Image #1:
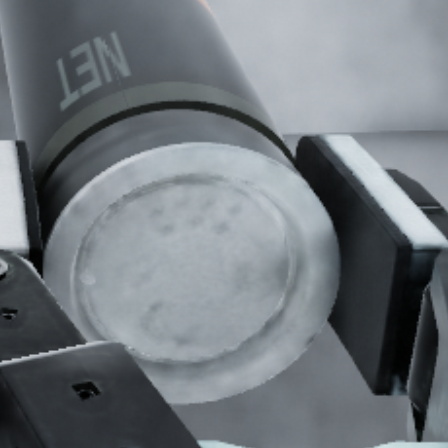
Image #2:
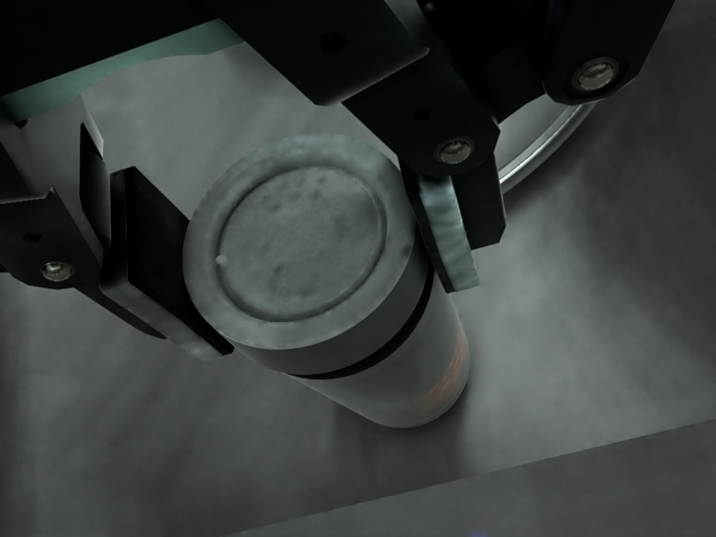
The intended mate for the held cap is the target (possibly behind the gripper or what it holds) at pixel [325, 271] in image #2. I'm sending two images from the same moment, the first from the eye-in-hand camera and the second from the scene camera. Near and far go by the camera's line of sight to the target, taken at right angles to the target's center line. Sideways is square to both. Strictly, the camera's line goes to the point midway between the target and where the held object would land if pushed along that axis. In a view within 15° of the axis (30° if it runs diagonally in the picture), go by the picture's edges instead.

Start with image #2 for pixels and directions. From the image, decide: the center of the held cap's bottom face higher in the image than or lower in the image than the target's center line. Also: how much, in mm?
0.6 mm lower
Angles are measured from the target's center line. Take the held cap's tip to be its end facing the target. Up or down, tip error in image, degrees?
Down 9°
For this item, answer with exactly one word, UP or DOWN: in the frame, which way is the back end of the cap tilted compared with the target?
UP
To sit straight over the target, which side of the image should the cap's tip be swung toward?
Left
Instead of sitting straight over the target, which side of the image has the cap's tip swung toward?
Right
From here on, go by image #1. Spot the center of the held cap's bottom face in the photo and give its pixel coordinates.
(169, 236)
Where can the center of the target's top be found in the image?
(166, 215)
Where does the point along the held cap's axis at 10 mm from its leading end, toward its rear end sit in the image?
(184, 271)
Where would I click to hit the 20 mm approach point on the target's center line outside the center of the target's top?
(195, 304)
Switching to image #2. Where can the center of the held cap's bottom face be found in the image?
(317, 267)
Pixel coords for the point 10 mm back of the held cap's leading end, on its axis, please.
(298, 240)
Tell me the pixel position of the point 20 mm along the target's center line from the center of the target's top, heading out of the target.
(291, 234)
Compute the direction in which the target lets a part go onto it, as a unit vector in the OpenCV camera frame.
[0.23, 0.30, 0.93]
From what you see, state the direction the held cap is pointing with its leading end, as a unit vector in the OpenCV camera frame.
[0.26, 0.45, 0.86]
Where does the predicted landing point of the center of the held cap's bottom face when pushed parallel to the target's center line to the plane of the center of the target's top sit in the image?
(324, 274)
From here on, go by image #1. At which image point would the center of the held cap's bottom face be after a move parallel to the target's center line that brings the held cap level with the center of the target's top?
(163, 218)
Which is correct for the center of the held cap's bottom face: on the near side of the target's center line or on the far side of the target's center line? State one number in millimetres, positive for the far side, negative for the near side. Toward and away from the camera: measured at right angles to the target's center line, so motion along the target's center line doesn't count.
0.3
